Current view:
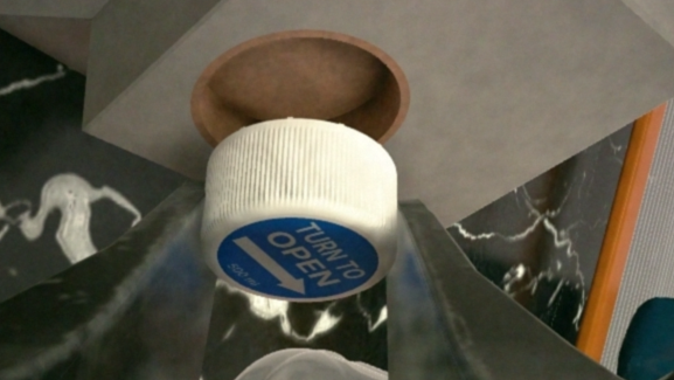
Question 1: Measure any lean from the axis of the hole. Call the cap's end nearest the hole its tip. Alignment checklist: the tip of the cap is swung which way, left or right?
right
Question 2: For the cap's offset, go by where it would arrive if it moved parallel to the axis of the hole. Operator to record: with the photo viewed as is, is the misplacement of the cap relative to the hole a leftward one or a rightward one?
Leftward
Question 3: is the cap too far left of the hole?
yes
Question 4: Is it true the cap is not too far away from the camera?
No
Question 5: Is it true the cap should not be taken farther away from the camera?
Yes
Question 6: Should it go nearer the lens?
Yes
